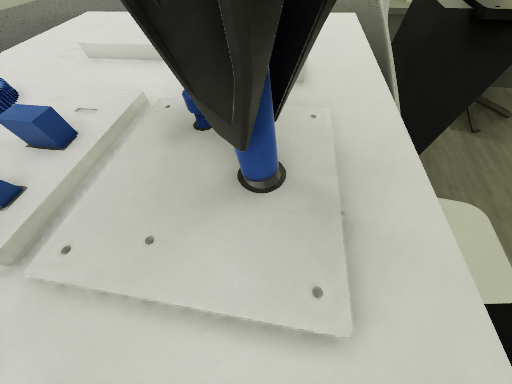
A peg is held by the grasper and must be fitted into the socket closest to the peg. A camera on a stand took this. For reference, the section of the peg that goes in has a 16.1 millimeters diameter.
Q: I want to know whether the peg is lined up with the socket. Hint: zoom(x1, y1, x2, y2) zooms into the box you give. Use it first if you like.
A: zoom(230, 110, 330, 210)
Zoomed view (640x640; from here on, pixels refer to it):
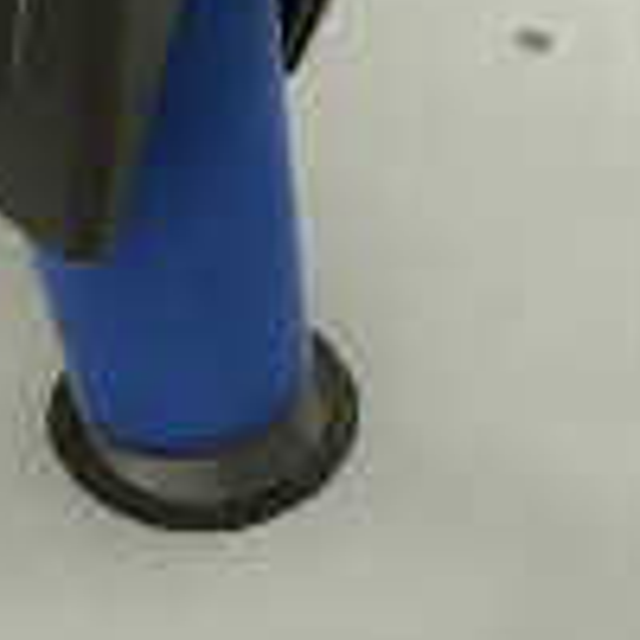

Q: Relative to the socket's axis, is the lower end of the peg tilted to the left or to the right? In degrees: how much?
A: Right, 8.1 deg

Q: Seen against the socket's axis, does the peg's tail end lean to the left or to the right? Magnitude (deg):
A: Left, 8.1 deg

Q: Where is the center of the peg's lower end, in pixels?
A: (193, 376)

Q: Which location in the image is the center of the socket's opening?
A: (204, 403)

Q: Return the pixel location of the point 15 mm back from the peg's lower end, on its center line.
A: (153, 190)

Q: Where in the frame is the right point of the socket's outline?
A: (325, 401)

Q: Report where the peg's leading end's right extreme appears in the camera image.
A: (312, 362)

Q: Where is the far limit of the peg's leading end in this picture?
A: (194, 297)

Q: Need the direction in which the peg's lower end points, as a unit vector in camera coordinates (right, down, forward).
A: [0.17, 0.62, 0.77]

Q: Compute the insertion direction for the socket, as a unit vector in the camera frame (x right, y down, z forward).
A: [0.03, 0.54, 0.84]

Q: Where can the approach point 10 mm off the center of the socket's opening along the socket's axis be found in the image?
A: (204, 305)

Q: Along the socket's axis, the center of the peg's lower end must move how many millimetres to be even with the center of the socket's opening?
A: 4.7 mm

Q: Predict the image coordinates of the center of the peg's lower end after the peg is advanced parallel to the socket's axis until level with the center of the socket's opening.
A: (193, 419)
